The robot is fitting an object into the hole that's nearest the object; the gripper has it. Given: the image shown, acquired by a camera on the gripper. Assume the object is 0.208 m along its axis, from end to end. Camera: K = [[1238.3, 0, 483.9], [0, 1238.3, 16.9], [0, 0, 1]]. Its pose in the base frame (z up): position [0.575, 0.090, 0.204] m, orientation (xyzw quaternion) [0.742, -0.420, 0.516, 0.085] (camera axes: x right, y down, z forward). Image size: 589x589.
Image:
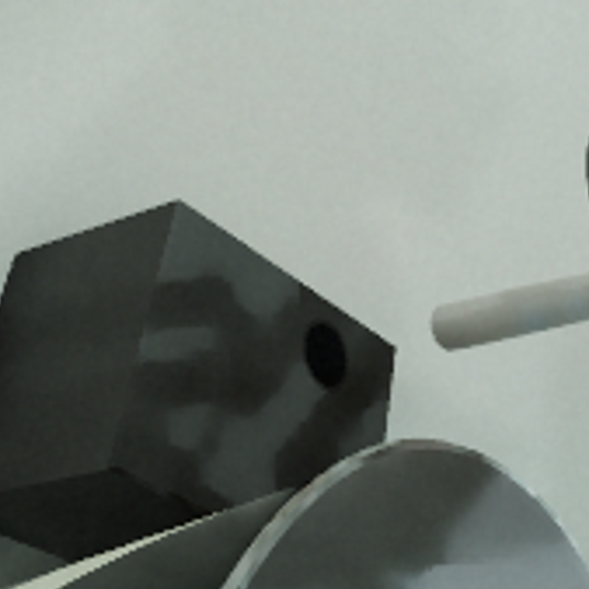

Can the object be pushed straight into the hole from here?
Not yet. Swing the object's tail end 15° to the far side, pivoting on its leading end. Move the object 5.4 mm to the near side. Then push it straight in.

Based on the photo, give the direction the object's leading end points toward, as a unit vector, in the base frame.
[0.16, -0.20, -0.97]

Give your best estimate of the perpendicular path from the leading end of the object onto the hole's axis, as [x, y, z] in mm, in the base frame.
[-3.1, 4.5, 0.0]

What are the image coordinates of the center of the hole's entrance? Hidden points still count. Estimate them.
(325, 355)

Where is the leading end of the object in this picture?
(447, 327)

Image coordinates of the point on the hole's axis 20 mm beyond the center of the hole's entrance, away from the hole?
(422, 332)

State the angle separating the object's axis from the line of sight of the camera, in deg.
43

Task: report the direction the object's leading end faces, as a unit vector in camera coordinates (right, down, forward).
[-0.68, 0.31, 0.66]

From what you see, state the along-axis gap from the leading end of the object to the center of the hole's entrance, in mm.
21.4

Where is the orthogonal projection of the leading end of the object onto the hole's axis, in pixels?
(429, 330)

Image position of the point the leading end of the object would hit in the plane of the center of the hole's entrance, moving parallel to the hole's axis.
(345, 351)
